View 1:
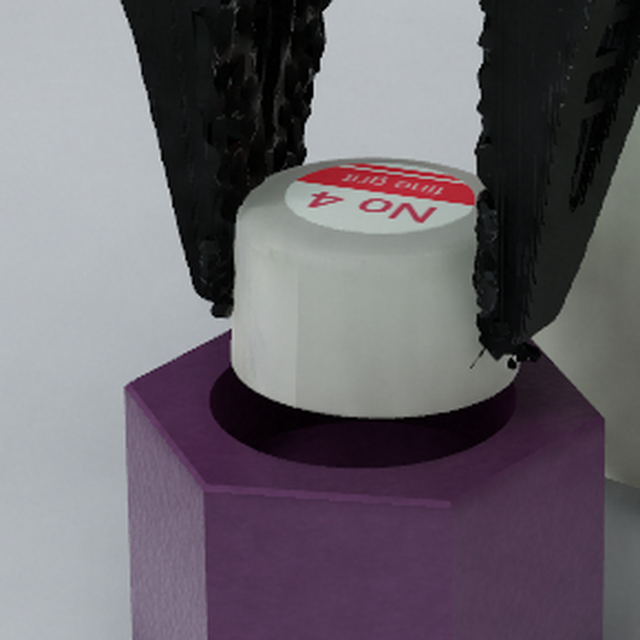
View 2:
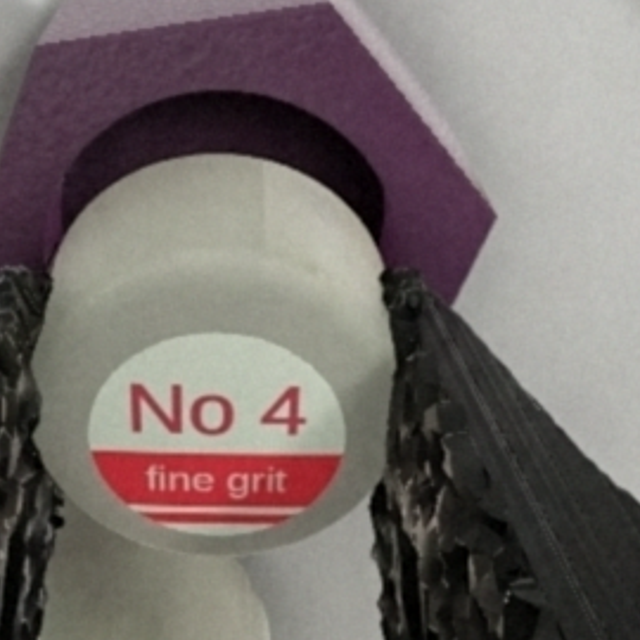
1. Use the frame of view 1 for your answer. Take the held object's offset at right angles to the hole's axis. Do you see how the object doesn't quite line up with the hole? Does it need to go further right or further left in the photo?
It needs to go further left.

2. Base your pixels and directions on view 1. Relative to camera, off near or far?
Far

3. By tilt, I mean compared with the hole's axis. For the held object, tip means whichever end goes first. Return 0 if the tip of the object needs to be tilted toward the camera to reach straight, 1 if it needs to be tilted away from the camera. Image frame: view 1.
1

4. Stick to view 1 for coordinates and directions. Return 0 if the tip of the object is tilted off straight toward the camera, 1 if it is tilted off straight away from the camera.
0
